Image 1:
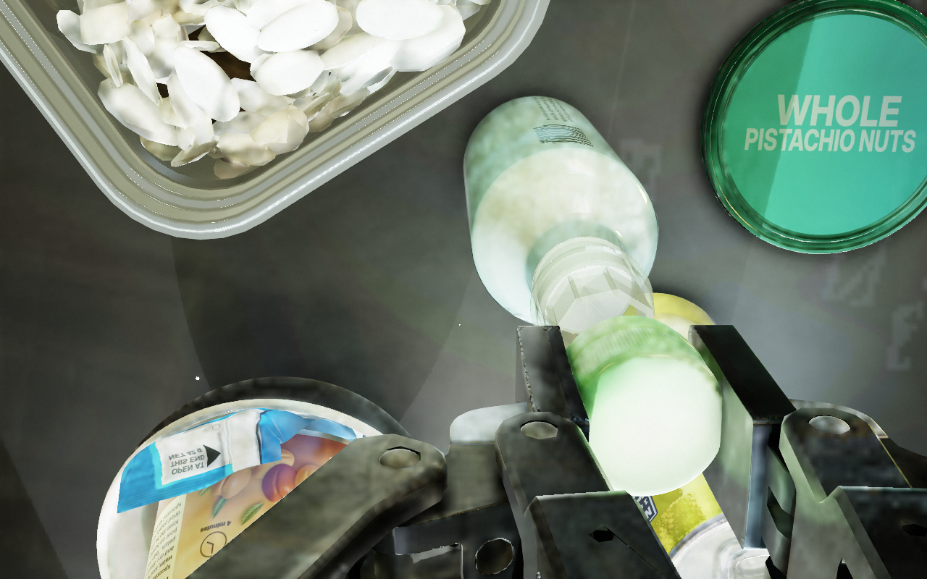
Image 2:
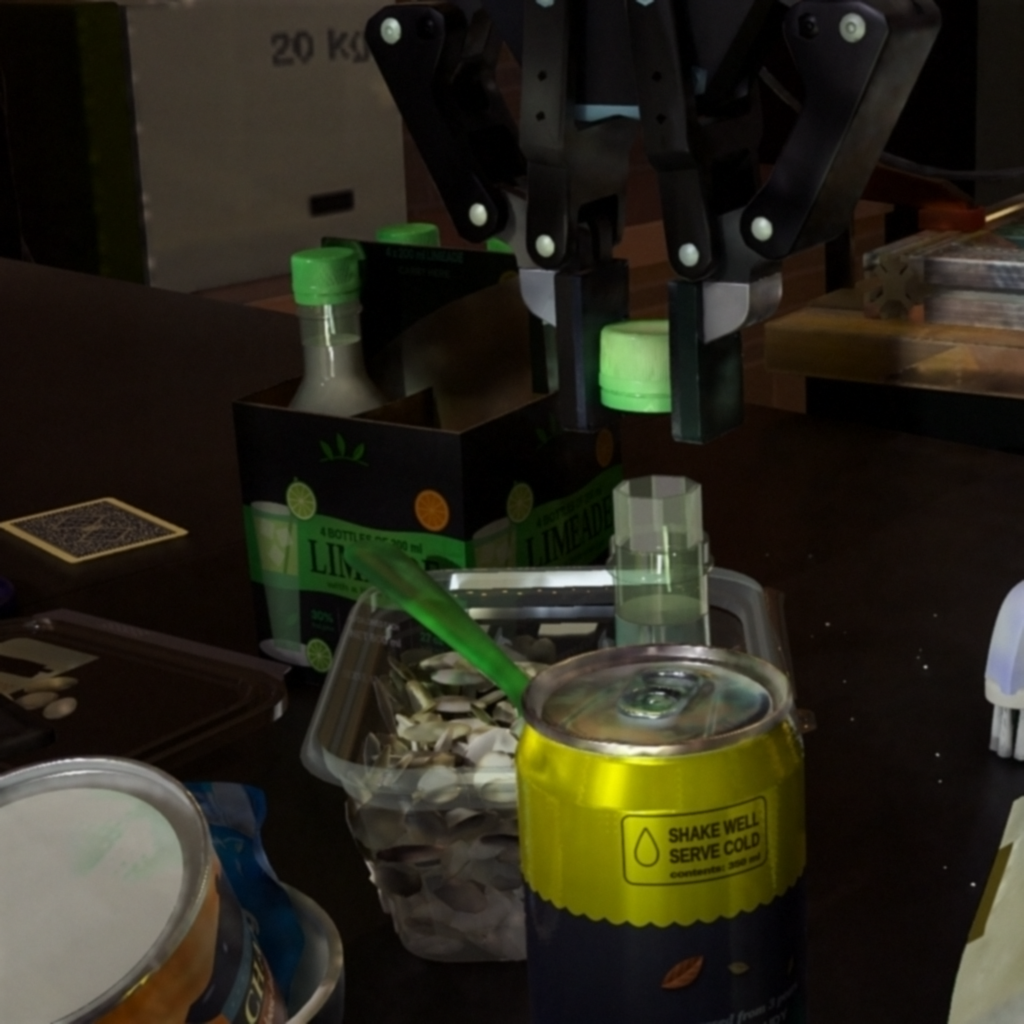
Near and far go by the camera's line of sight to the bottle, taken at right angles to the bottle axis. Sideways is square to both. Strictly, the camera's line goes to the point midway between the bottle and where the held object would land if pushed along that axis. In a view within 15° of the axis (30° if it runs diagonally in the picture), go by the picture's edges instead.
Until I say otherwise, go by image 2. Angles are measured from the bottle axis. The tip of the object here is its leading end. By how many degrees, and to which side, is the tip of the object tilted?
3° to the left
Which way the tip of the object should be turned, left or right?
It should be turned to the right.
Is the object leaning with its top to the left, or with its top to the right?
Top to the right
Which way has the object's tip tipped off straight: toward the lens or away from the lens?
Toward the lens, by 3°.
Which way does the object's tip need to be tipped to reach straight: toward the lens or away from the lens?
Away from the lens, by 3°.
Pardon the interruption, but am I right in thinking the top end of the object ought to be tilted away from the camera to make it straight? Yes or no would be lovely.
No
